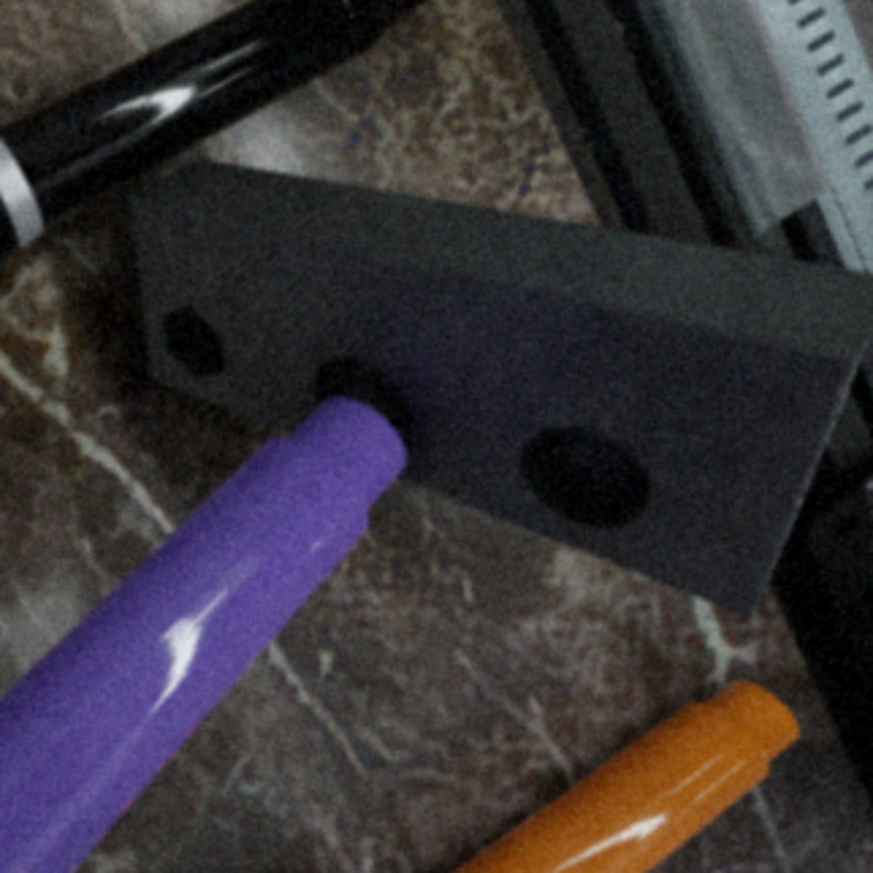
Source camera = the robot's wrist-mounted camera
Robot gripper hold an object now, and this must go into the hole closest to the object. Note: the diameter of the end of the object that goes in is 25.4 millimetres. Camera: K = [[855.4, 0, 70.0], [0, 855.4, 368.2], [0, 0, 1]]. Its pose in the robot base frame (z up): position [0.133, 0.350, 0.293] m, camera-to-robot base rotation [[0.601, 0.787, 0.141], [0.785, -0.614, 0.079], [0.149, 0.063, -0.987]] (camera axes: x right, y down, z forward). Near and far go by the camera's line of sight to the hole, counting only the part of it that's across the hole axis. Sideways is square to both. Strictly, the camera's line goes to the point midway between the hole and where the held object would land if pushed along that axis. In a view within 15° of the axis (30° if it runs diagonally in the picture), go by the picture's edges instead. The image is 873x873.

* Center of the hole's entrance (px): (357, 399)
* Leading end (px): (363, 434)
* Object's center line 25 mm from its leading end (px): (302, 498)
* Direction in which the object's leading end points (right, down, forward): [0.72, -0.59, 0.37]
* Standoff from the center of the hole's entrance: 8.0 mm
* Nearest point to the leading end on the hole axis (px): (340, 415)
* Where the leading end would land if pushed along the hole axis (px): (379, 418)

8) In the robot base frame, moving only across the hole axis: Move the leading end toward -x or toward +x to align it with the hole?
-x

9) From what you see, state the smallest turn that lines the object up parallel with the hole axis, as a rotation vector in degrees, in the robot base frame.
[-10, -2, -6]

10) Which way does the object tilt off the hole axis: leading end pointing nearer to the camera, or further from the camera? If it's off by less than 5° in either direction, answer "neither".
Nearer

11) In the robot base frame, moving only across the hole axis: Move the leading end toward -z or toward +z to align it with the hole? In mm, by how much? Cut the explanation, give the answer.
3.3 mm -z

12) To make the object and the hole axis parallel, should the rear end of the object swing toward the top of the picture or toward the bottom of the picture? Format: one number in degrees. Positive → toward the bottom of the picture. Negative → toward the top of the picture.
-1

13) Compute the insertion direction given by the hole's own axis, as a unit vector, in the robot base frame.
[0.12, 0.88, -0.45]
